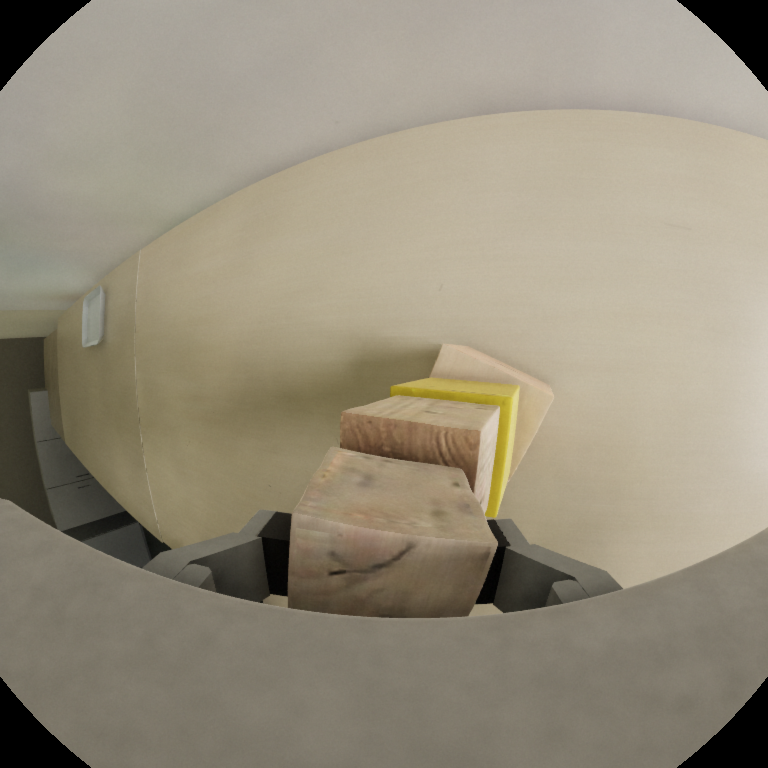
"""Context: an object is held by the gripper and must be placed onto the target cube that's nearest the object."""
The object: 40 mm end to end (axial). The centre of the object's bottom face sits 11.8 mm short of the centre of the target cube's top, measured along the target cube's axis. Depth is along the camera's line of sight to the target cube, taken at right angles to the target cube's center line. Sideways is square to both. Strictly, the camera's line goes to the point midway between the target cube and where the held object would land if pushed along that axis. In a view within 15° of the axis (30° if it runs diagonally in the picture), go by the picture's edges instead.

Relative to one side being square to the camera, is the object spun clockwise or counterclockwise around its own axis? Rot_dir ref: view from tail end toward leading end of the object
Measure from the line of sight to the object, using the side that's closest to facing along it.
clockwise

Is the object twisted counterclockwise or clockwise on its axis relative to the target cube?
clockwise

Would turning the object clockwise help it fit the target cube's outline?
No.

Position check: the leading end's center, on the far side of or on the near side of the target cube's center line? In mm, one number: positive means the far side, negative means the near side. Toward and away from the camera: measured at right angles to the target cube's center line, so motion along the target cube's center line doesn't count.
2.8

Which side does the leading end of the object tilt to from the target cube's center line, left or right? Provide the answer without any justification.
left

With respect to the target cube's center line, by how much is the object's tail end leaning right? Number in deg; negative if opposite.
20

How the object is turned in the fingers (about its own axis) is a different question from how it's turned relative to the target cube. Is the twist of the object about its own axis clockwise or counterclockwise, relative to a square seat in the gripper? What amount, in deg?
clockwise, 8°
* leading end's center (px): (385, 515)
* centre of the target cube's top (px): (400, 491)
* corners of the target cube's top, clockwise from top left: (339, 410), (482, 429), (462, 567), (339, 532)
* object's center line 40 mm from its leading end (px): (380, 606)
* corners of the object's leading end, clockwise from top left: (330, 445), (462, 467), (433, 570), (317, 552)
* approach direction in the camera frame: [0.44, -0.08, 0.89]
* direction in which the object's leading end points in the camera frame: [0.03, -0.13, 0.99]
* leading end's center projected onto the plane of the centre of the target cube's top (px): (400, 501)
